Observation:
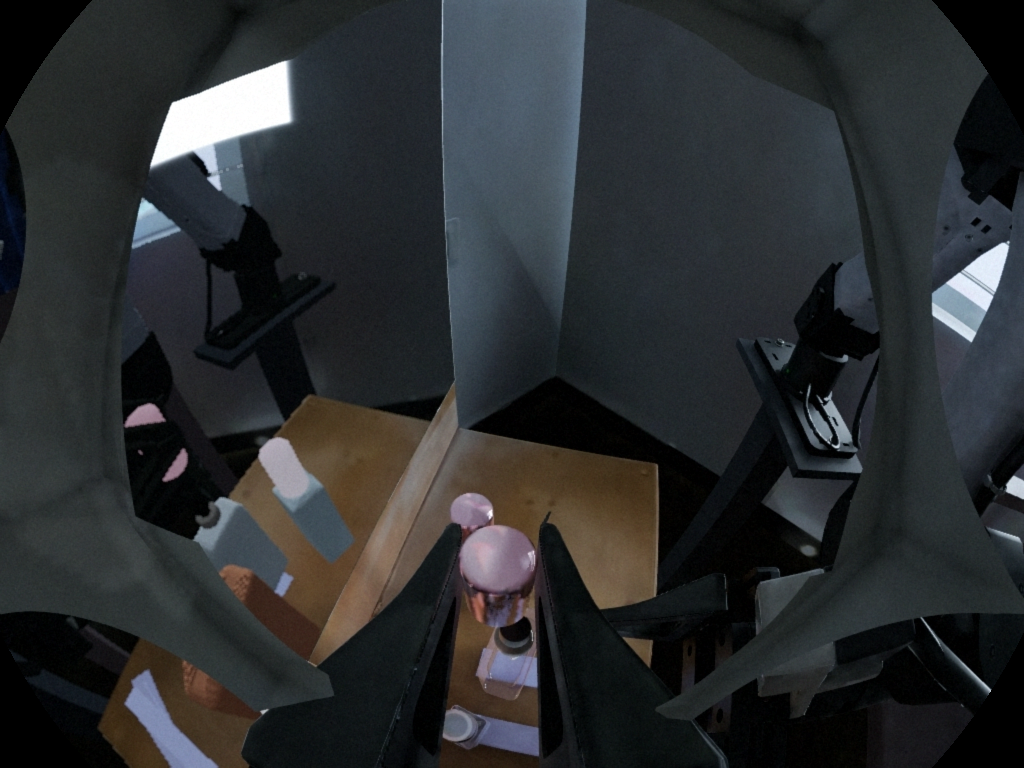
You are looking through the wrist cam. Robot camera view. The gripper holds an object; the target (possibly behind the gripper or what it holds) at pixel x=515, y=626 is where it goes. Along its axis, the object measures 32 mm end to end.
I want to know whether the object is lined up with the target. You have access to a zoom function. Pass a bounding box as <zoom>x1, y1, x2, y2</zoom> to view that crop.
<zoom>420, 500, 590, 670</zoom>
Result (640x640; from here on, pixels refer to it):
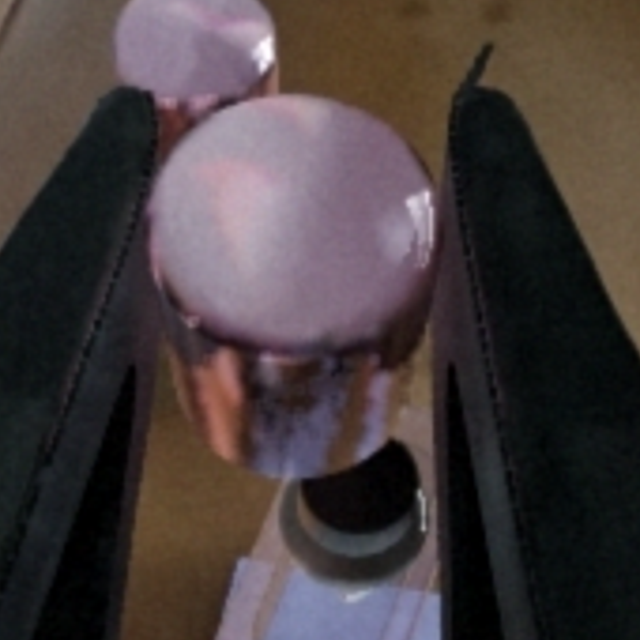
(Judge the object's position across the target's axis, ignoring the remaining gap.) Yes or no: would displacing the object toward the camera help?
Yes
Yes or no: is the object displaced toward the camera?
No
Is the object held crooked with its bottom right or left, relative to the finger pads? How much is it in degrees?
0°
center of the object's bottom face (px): (294, 369)
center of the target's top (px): (359, 478)
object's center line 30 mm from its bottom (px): (294, 215)
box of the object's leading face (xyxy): [175, 264, 414, 479]
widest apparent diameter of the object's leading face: 239 px
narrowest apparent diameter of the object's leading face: 214 px
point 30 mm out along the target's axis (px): (373, 378)
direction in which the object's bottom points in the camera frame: [-0.03, 0.77, 0.63]
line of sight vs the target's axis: 16°
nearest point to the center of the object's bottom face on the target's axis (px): (371, 393)
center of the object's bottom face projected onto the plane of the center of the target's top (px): (295, 457)
